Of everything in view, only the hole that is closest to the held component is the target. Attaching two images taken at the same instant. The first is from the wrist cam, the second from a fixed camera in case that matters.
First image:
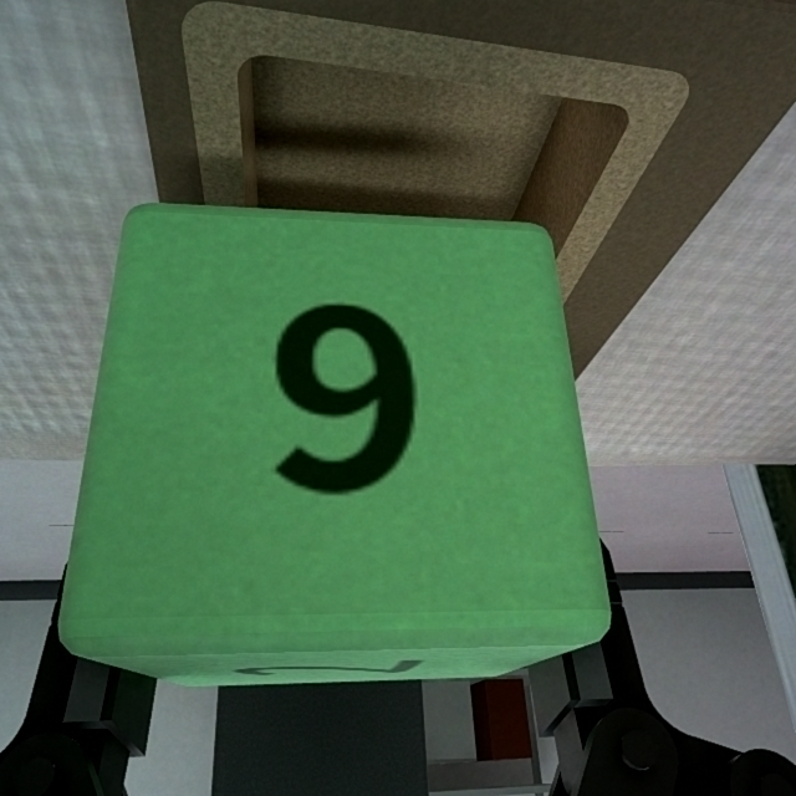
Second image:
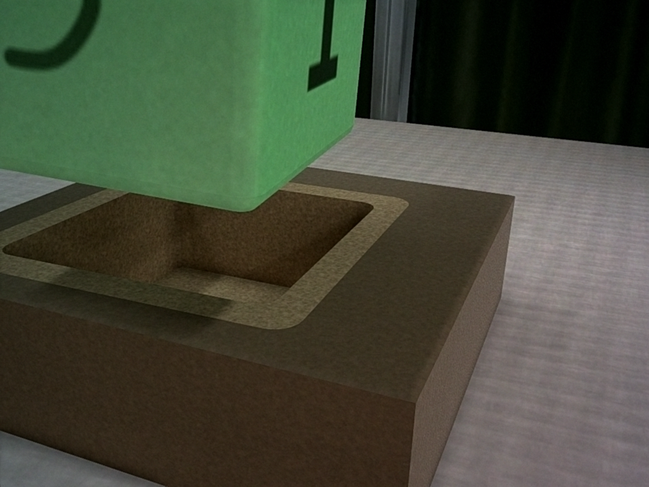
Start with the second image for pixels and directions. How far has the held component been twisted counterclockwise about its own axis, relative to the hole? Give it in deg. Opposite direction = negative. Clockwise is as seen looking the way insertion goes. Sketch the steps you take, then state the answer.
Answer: Across its leading end, its midline runs from (53, 125) to (309, 170)
Matched to the hole, that would run from (60, 123) to (305, 173)
So it's rolled about 4° counterclockwise
So: 4

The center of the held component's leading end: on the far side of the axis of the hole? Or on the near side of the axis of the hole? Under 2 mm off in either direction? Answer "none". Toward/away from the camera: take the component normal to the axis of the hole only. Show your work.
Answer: The second image: leading end at (174, 146), hole at (206, 225)
The first image: leading end at (343, 314), hole at (414, 219)
Let g be the gap along the axis, d the offset away from the second image's camera, and s the offset to the right in the second image
s ≈ -7.2 mm
In the second image it looks 19.3 mm out along the axis: 0.94 g + 0.35 d + 0.01 s = 19.3
In the first image it looks -16.6 mm across the axis (right is positive): 0.95 d + 0.32 s = -16.6
Solving: g = 26.2 mm, d = -15.0 mm
So: near side

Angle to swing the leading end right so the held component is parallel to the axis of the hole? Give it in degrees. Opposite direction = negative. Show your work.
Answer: Leading end at (174, 146)
30 mm back along its center line: (173, 18)
If it were straight, that would be at (167, 17)
The difference has a component of 6.0 px right
At about 4.51 px/mm, that's 6.0 / 4.51 = 1.3 mm
Its back end leans asin(1.3 / 30) = 2° that way, so its leading end points left
So: 2

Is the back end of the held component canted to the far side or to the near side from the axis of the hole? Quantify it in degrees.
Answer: near side, 2°
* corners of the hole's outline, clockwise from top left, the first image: (238, 52), (647, 101), (521, 321), (244, 304)
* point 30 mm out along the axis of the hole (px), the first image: (422, 326)
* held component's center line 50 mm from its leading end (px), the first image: (344, 547)
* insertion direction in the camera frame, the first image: [-0.05, -0.88, 0.47]
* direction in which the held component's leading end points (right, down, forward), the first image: [-0.04, -0.91, 0.42]
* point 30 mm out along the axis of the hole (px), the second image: (202, 118)
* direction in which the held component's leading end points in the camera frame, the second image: [-0.08, 0.91, 0.40]
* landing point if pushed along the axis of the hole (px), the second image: (180, 246)
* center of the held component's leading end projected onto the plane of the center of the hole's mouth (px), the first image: (341, 219)

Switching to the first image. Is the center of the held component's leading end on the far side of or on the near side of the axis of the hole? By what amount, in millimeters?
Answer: near side, 0.9 mm

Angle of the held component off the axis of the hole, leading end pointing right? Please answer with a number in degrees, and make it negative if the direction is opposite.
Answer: 1

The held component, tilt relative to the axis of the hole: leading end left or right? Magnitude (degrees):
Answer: right, 1°
